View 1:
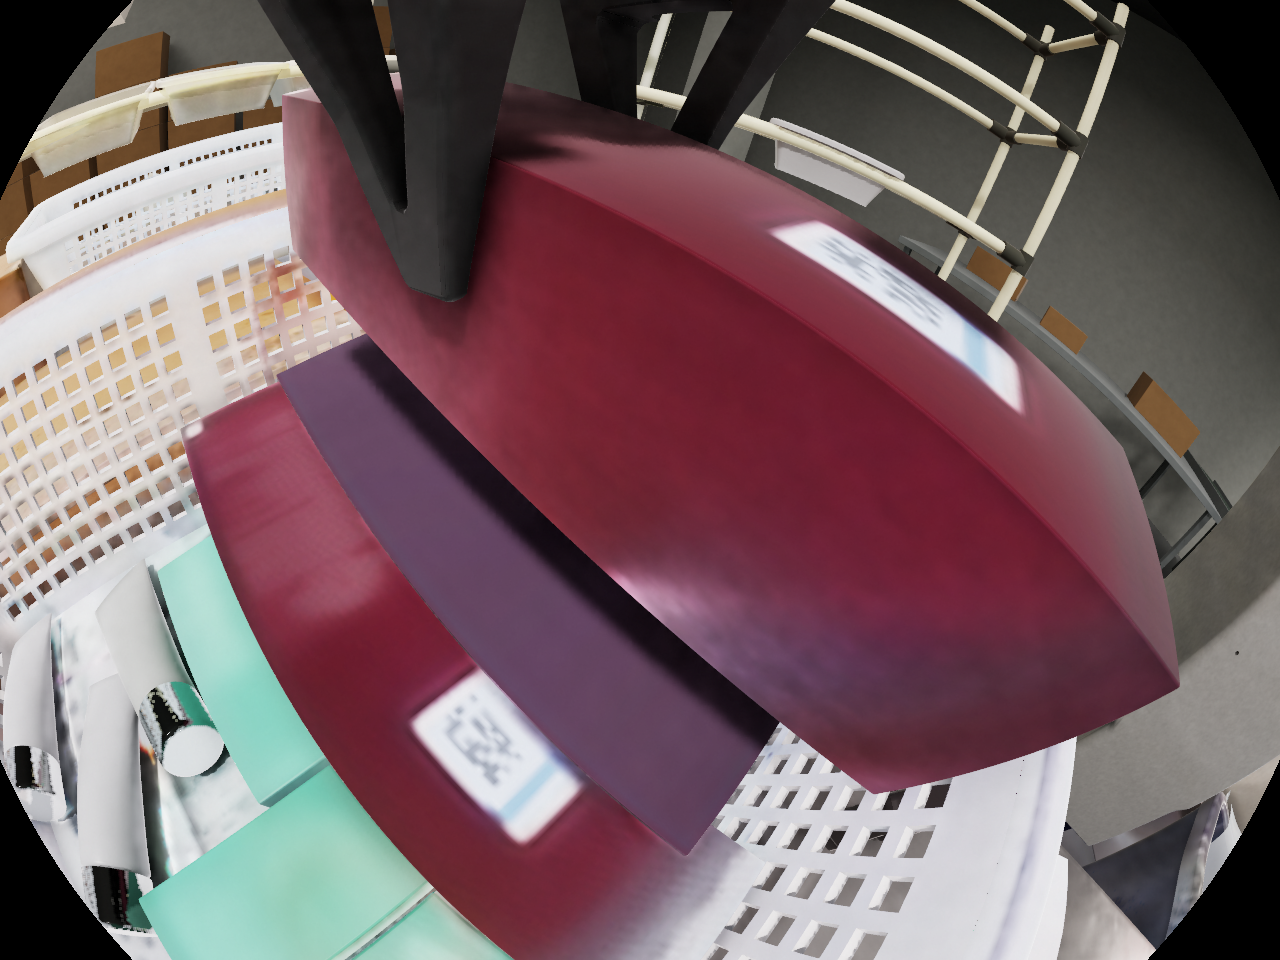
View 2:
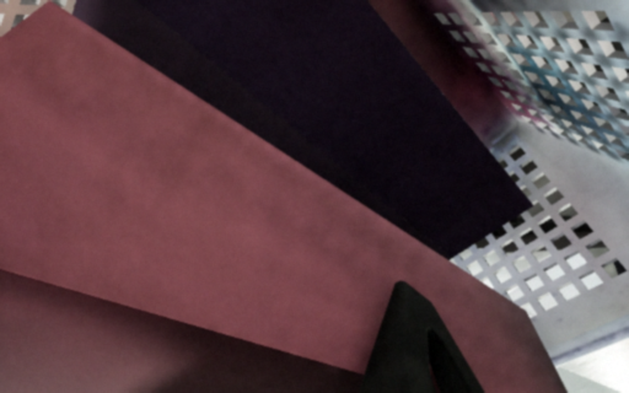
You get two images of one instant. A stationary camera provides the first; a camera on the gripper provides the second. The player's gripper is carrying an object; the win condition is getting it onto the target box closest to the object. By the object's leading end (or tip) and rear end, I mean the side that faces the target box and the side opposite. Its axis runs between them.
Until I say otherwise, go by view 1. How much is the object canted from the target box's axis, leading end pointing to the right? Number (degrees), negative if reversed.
0.4
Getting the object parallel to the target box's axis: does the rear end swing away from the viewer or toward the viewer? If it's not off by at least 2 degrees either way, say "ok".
away
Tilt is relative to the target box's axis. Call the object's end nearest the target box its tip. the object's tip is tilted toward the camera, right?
no
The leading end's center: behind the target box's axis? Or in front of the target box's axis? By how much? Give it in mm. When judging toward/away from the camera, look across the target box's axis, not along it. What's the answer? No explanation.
behind, 0.2 mm
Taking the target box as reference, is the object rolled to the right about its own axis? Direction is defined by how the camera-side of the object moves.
yes
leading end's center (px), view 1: x=543, y=366
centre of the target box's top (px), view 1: x=460, y=499
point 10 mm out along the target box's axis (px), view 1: x=460, y=475
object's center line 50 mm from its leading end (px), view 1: x=584, y=156
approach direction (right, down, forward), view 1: [-0.24, 0.69, 0.68]
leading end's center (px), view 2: x=341, y=259
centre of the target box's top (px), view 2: x=289, y=191
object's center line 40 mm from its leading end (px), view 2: x=357, y=367
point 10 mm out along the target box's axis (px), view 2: x=290, y=204
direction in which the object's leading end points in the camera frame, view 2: [-0.07, -0.71, 0.70]
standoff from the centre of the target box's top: 47.8 mm
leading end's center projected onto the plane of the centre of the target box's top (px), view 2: x=329, y=185
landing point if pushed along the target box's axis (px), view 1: x=525, y=501
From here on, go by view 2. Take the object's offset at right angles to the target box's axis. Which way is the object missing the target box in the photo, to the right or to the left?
It's missing it to the right.
